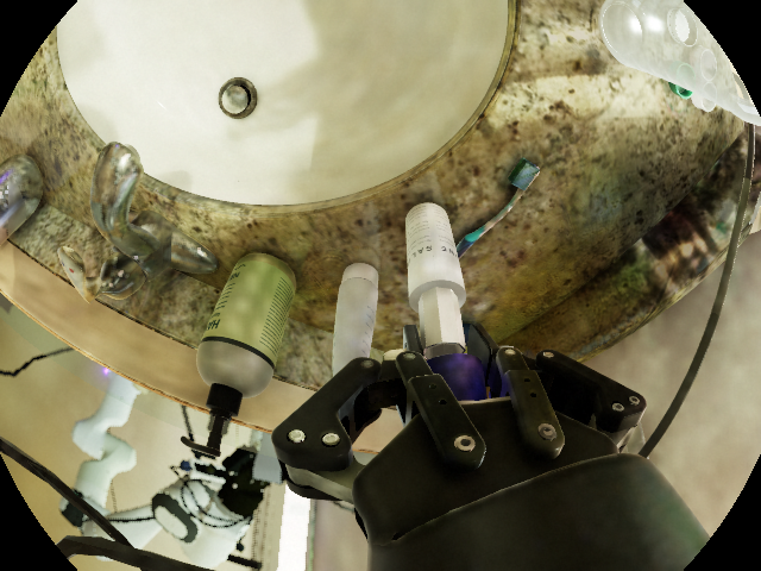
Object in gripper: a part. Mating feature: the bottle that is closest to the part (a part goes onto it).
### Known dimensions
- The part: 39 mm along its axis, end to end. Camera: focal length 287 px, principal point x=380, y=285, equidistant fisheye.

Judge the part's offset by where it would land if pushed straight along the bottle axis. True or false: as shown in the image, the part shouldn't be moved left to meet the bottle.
False
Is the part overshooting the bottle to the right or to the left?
right
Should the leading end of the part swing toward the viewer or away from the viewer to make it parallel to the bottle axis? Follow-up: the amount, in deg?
0°
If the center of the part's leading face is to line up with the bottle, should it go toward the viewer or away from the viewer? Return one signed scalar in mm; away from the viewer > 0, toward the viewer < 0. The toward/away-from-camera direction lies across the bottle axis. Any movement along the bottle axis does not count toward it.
-7
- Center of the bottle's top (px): x=443, y=352
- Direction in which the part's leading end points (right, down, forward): [0.02, -0.73, 0.68]
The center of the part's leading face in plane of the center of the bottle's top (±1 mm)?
No
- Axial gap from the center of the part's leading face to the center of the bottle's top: 7 mm
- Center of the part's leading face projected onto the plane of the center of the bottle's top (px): x=448, y=358
